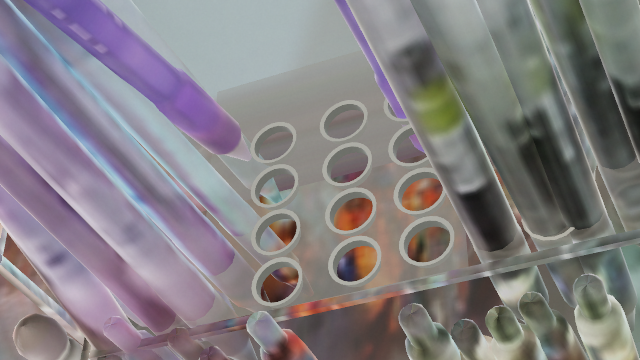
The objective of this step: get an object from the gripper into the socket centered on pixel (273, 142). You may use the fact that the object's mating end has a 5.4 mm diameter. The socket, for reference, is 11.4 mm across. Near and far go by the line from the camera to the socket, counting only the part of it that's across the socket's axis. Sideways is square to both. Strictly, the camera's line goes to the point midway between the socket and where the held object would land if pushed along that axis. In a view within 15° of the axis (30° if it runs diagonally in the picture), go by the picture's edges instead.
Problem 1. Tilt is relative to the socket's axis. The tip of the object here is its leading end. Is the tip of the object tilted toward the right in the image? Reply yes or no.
yes
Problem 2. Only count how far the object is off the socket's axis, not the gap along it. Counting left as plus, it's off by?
7.7 mm
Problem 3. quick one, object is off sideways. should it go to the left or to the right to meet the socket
to the right
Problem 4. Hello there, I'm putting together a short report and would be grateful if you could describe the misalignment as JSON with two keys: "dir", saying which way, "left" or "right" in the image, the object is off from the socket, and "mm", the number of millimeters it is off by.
{"dir": "left", "mm": 7.7}
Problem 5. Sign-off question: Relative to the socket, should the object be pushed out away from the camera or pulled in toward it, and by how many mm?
Out away from the camera, 3.7 mm
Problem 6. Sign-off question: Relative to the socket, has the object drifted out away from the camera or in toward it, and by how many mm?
In toward the camera, 3.7 mm
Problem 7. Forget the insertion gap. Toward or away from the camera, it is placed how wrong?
Too much toward the camera
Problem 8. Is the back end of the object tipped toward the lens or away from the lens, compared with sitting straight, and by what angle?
Toward the lens, 12°
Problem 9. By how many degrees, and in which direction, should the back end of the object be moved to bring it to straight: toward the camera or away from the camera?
12°, away from the camera
